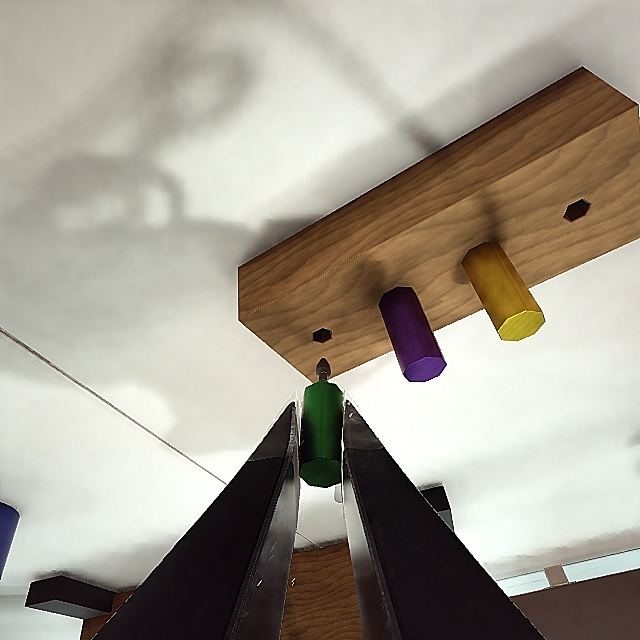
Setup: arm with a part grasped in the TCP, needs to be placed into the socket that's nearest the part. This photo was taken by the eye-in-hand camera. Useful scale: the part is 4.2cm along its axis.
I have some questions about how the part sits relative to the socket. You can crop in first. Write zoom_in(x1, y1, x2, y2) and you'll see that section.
zoom_in(220, 310, 400, 490)
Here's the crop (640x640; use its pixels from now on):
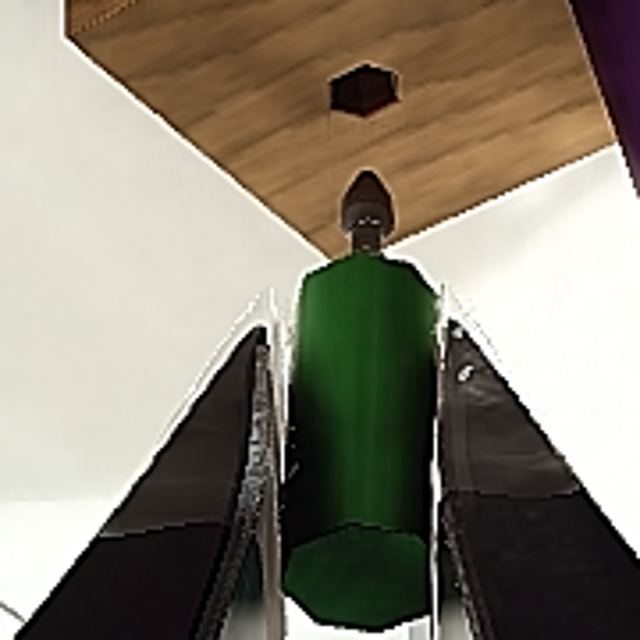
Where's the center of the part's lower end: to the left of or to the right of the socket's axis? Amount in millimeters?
1.0 mm left
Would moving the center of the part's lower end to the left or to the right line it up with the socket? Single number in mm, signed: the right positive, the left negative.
+1.0
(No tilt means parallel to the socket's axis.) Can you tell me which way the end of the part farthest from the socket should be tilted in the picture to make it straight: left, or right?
Right
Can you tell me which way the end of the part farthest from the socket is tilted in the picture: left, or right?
Left
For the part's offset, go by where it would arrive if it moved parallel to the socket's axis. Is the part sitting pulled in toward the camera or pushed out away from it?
Pushed out away from the camera, 3.8 mm.
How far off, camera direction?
3.8 mm too far from the camera.
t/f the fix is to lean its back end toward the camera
false
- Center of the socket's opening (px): [364, 93]
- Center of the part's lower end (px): [367, 176]
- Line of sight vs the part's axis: 39°
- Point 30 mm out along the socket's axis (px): [418, 392]
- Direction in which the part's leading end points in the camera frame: [0.01, -0.56, 0.83]
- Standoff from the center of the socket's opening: 6.1 mm
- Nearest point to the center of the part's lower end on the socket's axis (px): [374, 147]
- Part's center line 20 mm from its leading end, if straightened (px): [401, 375]
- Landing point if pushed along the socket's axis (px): [358, 122]
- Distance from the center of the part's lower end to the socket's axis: 3.9 mm
